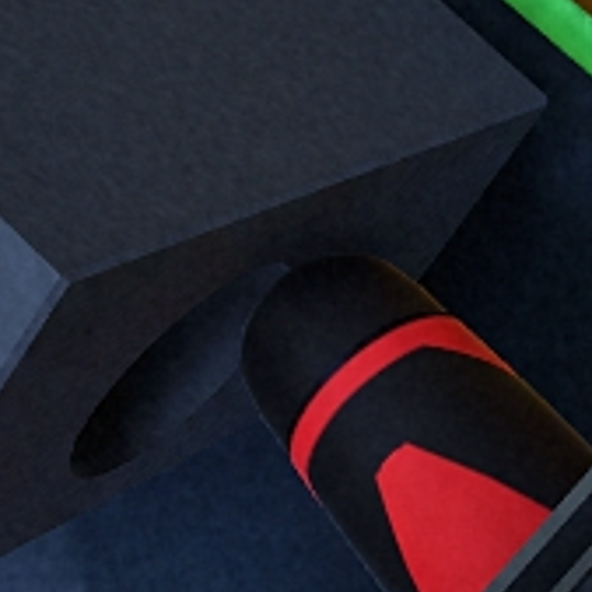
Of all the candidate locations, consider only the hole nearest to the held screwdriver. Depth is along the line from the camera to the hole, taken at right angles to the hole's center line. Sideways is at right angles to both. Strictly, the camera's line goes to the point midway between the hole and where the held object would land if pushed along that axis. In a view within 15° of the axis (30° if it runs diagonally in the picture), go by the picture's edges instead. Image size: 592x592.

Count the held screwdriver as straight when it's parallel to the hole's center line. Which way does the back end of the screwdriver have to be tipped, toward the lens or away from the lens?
Away from the lens

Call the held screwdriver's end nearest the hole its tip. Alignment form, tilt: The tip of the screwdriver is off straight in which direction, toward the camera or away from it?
The tip is off straight by 13° away from the camera.
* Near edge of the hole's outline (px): [150, 345]

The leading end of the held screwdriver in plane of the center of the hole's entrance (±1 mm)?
Yes
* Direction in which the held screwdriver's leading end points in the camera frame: [-0.67, -0.63, 0.39]

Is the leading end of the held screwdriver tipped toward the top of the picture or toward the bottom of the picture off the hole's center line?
Up

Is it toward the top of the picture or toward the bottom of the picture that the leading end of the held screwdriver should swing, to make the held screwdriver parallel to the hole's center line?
Down
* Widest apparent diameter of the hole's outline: 298 px
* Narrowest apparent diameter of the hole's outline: 79 px
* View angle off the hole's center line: 74°

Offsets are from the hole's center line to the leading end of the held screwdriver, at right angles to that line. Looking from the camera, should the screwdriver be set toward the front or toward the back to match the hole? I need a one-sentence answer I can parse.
It should be set toward the front.
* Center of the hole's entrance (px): [184, 370]
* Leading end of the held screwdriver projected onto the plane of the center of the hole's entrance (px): [285, 288]
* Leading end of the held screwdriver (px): [292, 294]
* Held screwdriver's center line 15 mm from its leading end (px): [396, 414]
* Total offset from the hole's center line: 0.0114 m
